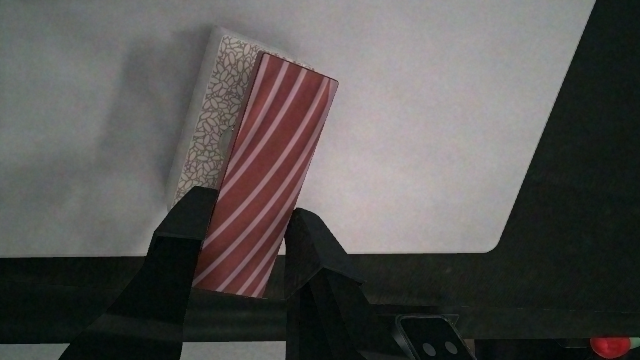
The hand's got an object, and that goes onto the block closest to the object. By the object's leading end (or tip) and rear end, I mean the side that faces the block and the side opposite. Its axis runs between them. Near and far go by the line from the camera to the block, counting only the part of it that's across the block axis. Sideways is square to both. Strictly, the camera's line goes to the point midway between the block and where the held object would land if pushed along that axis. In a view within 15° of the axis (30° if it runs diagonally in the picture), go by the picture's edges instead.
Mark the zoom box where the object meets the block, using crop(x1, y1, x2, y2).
crop(120, 0, 480, 360)
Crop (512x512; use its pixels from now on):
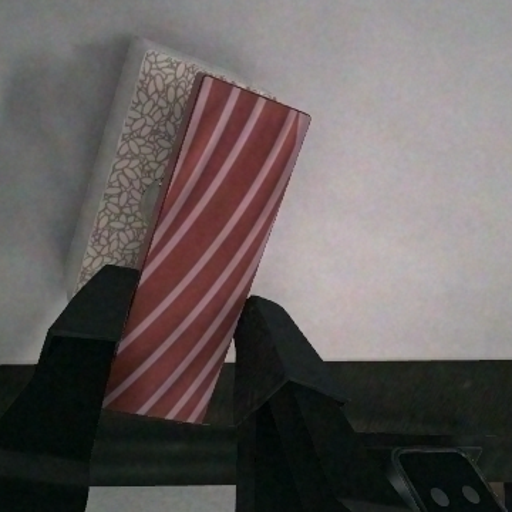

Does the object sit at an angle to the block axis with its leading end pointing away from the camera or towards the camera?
Away

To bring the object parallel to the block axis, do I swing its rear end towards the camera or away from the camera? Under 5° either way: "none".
Away

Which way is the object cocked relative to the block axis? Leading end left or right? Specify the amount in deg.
1° right

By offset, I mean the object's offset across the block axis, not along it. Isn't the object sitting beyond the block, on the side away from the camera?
Yes

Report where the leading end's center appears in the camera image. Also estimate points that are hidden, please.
(196, 250)

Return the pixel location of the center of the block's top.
(171, 206)

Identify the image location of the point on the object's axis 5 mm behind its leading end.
(200, 257)

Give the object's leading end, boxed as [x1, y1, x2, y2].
[96, 69, 301, 405]

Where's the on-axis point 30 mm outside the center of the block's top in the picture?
(199, 255)

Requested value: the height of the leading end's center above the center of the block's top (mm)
24.2

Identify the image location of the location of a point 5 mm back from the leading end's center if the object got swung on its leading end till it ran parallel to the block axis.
(201, 260)

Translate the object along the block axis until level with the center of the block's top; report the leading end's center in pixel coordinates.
(174, 212)
